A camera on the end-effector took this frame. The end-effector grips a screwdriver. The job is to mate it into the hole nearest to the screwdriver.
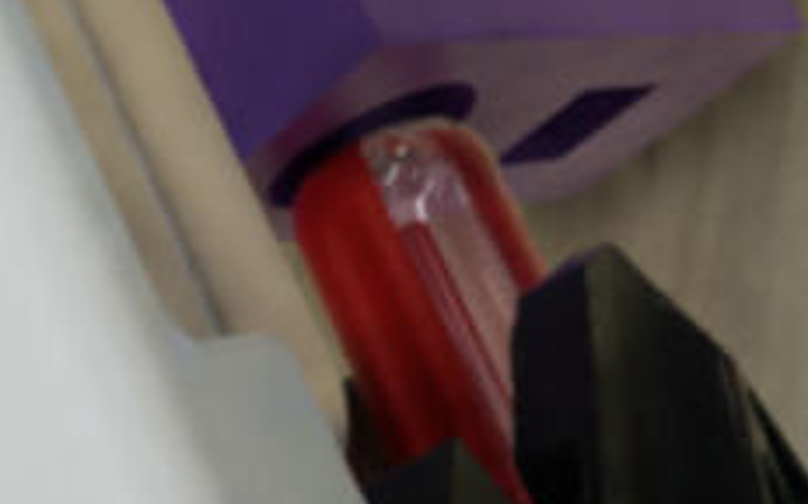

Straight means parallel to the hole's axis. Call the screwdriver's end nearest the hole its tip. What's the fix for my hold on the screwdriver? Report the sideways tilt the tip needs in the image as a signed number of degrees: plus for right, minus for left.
-3°

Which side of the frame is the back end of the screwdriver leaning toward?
Left
